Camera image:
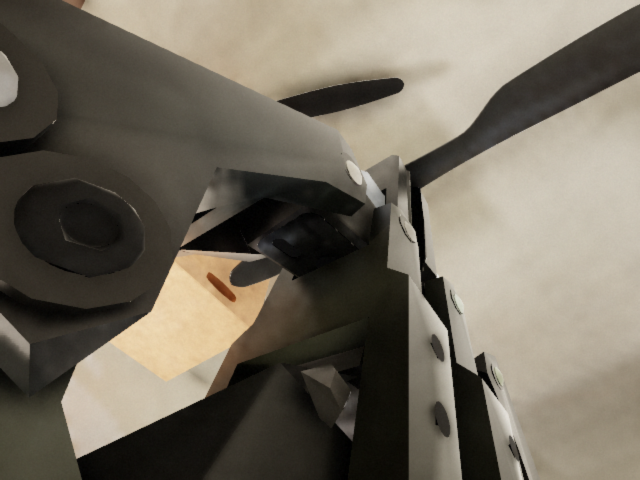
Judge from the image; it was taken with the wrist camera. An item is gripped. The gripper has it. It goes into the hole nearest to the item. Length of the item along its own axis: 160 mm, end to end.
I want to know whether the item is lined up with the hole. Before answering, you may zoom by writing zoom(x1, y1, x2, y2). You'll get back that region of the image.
zoom(170, 240, 270, 340)
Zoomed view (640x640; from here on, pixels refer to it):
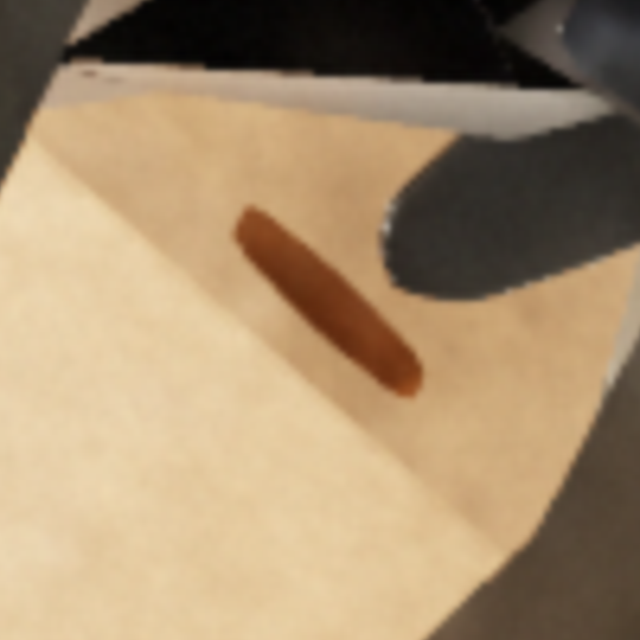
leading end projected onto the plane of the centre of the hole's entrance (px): (336, 309)
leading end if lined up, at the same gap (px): (391, 266)
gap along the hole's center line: 5.0 mm
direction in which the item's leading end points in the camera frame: [-0.82, 0.48, 0.32]
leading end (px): (396, 271)
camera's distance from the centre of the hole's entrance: 14.3 cm
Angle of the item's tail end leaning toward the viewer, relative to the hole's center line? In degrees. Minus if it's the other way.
-3
